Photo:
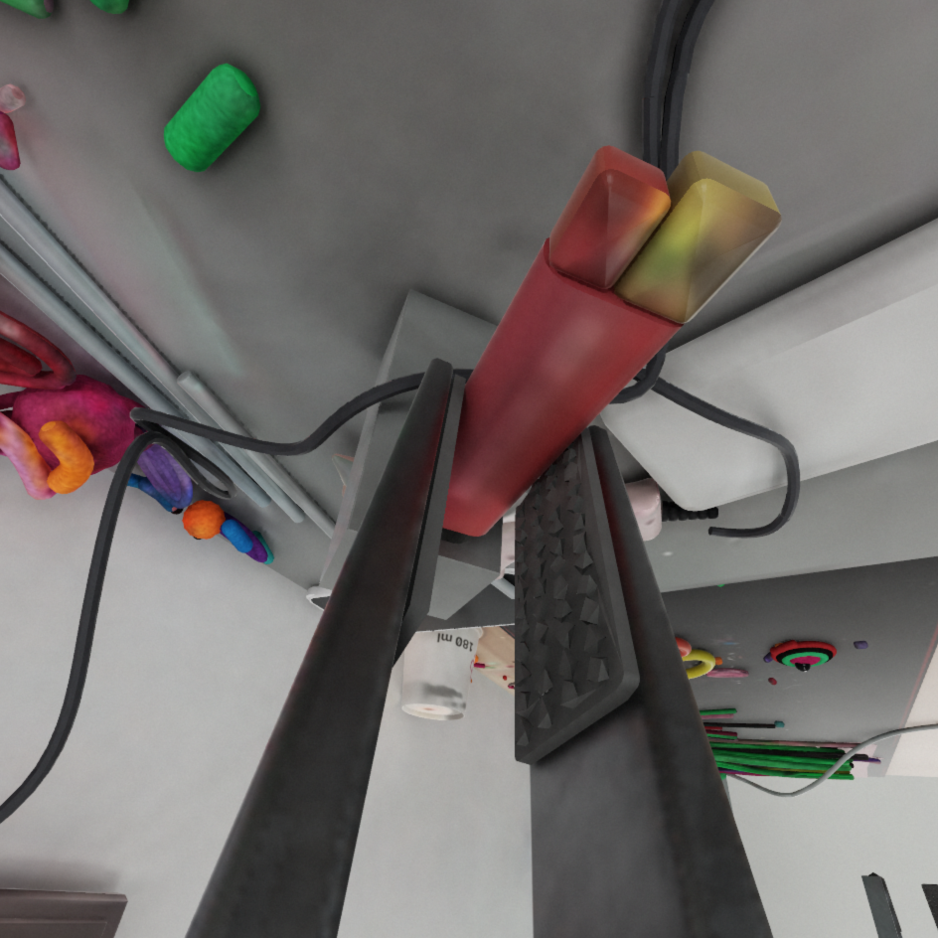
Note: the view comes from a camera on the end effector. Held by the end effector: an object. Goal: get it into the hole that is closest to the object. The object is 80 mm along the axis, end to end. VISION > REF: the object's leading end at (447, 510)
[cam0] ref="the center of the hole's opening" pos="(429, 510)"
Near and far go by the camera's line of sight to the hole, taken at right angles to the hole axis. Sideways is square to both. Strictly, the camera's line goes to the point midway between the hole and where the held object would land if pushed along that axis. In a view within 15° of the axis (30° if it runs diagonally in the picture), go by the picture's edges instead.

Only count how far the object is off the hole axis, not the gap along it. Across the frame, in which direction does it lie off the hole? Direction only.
right

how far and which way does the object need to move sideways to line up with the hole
3 mm left

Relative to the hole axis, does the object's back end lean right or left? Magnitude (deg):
1.2° left

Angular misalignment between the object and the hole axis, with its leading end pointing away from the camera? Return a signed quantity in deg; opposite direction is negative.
+3.4

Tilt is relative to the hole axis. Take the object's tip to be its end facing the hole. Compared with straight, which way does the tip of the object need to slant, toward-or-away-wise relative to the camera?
Toward the camera

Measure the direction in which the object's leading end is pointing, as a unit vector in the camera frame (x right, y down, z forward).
[-0.33, 0.49, 0.80]

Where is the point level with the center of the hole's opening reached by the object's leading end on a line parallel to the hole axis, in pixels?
(440, 519)

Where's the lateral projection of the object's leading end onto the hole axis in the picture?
(436, 501)

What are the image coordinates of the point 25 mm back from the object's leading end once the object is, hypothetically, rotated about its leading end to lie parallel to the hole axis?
(496, 448)

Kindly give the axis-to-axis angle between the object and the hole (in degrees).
3.6
